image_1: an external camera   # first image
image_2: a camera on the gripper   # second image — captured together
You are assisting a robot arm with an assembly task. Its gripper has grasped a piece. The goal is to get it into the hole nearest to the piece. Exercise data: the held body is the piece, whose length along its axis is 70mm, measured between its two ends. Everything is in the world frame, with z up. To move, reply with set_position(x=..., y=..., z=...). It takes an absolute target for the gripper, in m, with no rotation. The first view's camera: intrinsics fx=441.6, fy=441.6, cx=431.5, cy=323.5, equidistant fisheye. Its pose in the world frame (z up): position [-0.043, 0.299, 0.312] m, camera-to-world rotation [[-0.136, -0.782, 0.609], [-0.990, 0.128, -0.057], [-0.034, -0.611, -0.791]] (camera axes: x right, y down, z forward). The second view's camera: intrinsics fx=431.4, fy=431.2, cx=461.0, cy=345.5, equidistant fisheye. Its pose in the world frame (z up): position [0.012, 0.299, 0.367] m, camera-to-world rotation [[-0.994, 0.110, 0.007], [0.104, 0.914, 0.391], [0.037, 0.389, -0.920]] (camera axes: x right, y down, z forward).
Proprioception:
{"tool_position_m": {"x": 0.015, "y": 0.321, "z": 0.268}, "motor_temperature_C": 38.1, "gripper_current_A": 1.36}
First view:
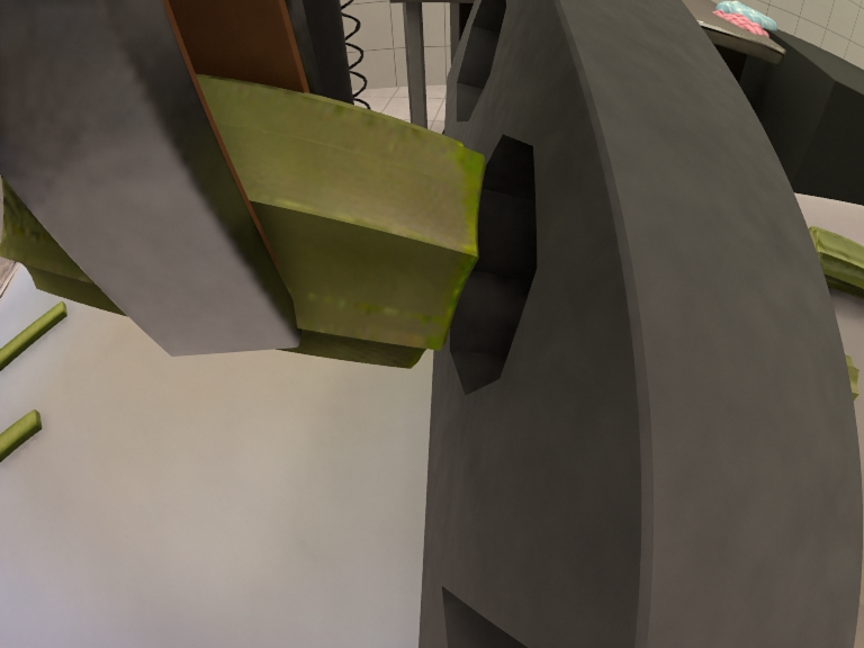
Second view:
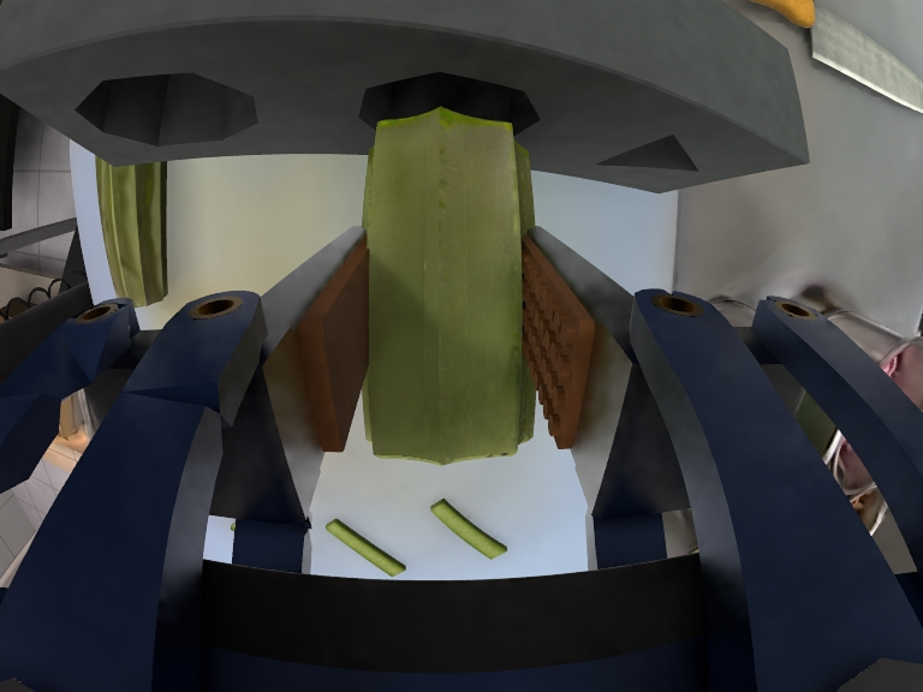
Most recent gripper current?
1.36 A
